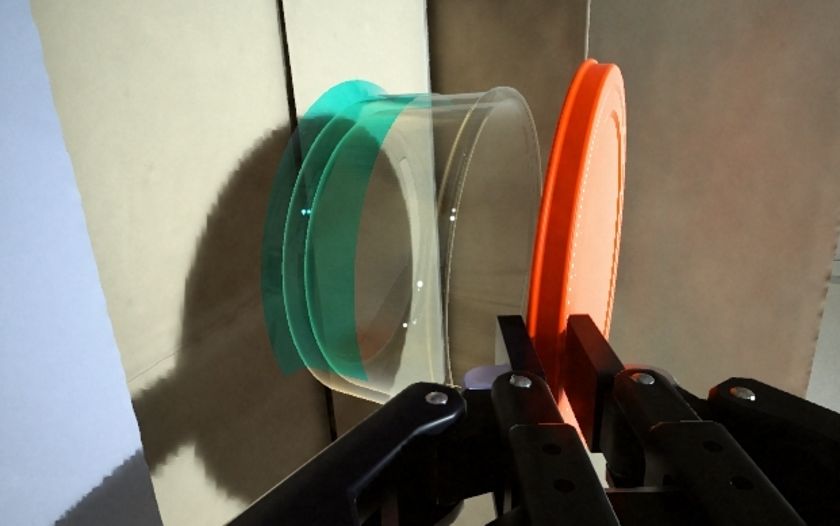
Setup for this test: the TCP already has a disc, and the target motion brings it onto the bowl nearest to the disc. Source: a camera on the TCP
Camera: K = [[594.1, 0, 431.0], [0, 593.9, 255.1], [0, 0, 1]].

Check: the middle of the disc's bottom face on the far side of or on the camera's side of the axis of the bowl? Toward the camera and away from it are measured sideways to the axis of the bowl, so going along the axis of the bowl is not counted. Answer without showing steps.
camera's side

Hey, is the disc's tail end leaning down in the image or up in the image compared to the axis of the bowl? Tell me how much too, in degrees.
0 deg

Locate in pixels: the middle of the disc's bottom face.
x=574, y=275

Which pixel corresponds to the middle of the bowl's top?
x=505, y=262

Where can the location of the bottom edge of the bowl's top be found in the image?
x=486, y=429

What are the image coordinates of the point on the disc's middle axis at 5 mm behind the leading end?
x=587, y=276

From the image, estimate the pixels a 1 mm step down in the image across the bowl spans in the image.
2.3

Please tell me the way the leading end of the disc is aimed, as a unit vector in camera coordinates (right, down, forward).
[-0.92, -0.11, 0.37]

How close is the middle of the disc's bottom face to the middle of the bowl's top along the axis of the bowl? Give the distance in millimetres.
33.1 mm

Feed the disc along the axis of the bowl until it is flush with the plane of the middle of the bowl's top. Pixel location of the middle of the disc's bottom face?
x=492, y=265
